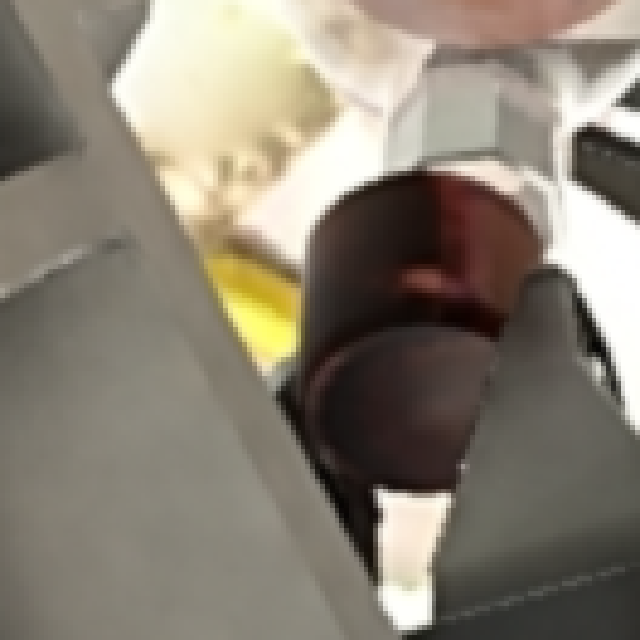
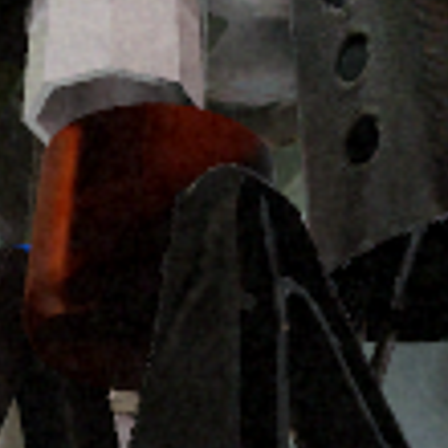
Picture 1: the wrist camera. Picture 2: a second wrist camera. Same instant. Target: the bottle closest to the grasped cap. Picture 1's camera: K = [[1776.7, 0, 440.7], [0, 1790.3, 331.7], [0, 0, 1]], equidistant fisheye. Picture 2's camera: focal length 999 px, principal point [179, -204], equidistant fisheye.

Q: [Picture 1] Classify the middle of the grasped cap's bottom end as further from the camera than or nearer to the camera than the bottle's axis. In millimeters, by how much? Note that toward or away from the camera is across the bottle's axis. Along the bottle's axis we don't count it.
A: 0.2 mm nearer

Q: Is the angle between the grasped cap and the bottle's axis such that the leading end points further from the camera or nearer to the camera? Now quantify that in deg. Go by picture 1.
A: 4 degrees nearer

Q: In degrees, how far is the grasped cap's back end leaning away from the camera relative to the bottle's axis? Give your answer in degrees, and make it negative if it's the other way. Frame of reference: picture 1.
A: +4

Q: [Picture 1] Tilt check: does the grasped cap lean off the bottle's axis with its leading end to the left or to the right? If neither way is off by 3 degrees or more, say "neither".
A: neither

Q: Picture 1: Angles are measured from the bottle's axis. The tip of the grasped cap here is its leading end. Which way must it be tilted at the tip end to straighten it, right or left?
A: right

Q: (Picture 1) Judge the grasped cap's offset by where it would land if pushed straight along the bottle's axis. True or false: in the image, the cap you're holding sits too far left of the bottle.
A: True

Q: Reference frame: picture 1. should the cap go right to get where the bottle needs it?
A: yes
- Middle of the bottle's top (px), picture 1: [472, 227]
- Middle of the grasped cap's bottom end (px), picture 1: [424, 266]
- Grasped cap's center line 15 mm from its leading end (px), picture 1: [423, 358]
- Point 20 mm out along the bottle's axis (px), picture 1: [469, 333]
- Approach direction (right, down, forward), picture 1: [0.03, -0.62, 0.79]
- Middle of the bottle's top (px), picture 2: [114, 120]
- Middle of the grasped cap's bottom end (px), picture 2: [158, 174]
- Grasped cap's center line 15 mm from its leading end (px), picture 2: [154, 284]
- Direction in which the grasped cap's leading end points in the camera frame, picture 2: [0.01, -0.56, 0.83]
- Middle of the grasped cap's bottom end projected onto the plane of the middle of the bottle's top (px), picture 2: [156, 116]
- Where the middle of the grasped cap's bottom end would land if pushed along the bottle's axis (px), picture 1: [427, 224]

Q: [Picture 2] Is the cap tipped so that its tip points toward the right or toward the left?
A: Its tip points toward the right.

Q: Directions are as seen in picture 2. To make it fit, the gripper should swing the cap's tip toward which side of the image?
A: Left

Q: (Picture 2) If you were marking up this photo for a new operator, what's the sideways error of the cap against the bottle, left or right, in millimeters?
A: Right, 5.3 mm

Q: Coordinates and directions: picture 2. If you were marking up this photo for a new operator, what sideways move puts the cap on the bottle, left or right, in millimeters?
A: Left, 5.3 mm
